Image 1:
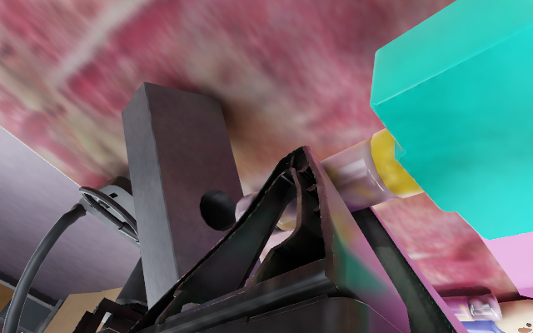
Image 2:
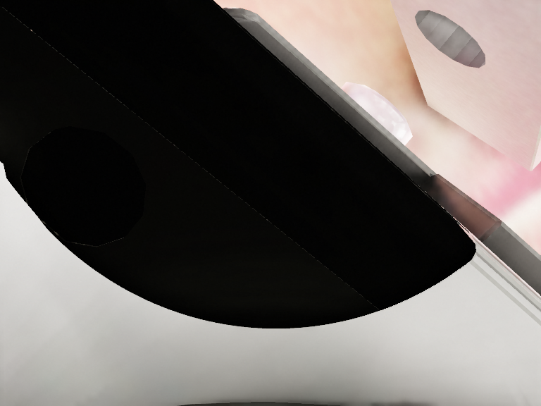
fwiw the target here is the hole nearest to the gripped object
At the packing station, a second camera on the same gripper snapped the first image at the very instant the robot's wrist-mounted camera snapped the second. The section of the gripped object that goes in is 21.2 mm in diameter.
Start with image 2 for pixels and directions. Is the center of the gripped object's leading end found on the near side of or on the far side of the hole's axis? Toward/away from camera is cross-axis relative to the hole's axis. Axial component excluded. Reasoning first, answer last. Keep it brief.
Image 2: leading end at (382, 105), hole at (449, 39)
Image 1: leading end at (252, 218), hole at (218, 209)
Let g be the gap along the axis, d the offset away from image 2's camera, and s the offset to the right in image 2
s ≈ -2.4 mm
In image 2 it looks 20.2 mm out along the axis: 0.94 g + 0.33 d = 20.2
In image 1 it looks 10.8 mm across the axis (down is positive): -0.71 d - 0.71 s = 10.8
Solving: g = 26.0 mm, d = -12.8 mm
Answer: Near side
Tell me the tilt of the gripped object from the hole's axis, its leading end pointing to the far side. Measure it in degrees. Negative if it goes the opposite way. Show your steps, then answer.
If it were straight, the gripped object would be seen about 81° from end-on
It's seen about 77° from end-on
Its back end leans 81 - 77 = 4° to the near side, so its leading end points to the far side
Answer: +4
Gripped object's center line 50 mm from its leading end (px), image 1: (343, 182)
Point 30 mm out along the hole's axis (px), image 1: (255, 188)
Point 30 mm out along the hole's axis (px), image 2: (374, 129)
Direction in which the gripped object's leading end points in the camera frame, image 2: [0.64, -0.76, -0.09]
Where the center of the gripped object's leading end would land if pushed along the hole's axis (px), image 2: (454, 18)
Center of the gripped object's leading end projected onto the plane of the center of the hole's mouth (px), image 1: (219, 234)
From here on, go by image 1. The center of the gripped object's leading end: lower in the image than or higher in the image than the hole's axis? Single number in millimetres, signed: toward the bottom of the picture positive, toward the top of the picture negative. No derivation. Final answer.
+11.2
